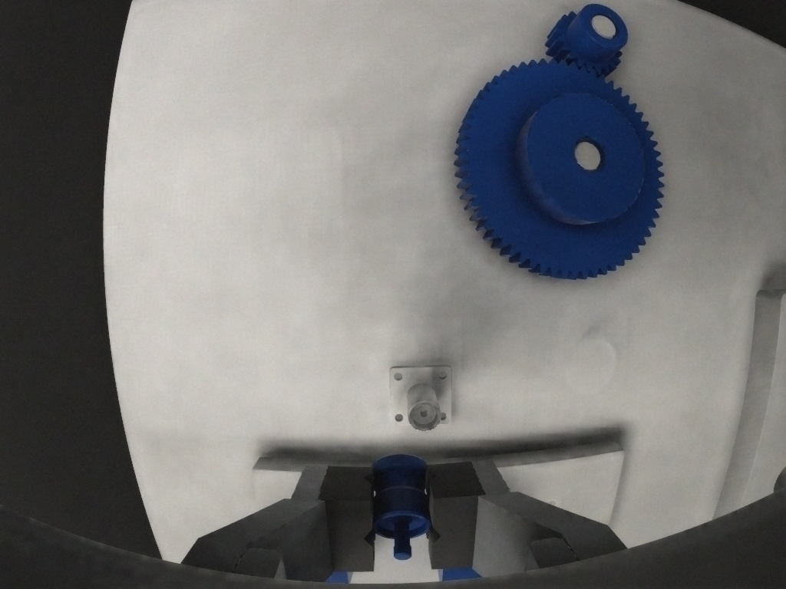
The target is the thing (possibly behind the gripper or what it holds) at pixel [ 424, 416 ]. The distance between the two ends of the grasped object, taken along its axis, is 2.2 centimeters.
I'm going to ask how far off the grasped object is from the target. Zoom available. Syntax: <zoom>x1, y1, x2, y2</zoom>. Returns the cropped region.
<zoom>250, 319, 520, 589</zoom>
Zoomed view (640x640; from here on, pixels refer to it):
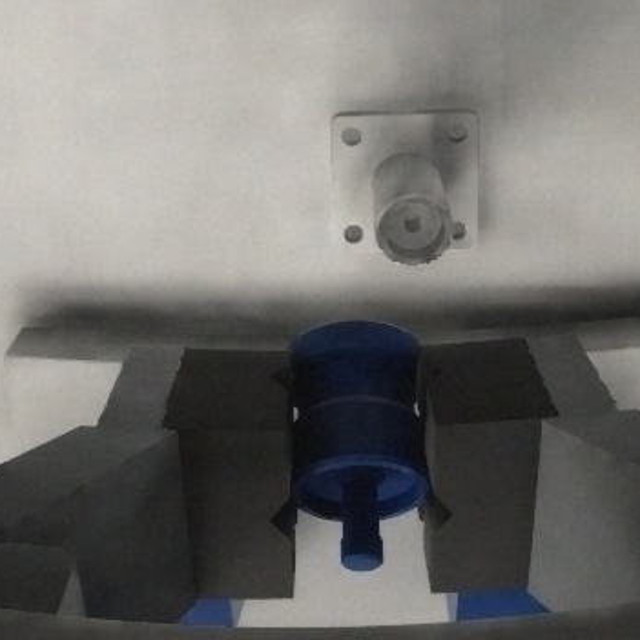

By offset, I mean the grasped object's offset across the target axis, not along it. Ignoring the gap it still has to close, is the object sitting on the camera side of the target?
No

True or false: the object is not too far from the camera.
False

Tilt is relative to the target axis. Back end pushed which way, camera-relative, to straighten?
Toward the camera.

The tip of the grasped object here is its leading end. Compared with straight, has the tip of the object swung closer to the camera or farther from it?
closer
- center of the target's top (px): [414, 231]
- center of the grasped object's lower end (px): [354, 359]
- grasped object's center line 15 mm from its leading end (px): [359, 497]
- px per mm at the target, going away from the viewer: 8.8
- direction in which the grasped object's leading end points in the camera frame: [-0.02, -0.49, 0.87]
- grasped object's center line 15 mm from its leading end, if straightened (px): [356, 449]
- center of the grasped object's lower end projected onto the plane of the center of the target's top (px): [352, 303]
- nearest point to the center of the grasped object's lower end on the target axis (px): [424, 282]
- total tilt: 24°
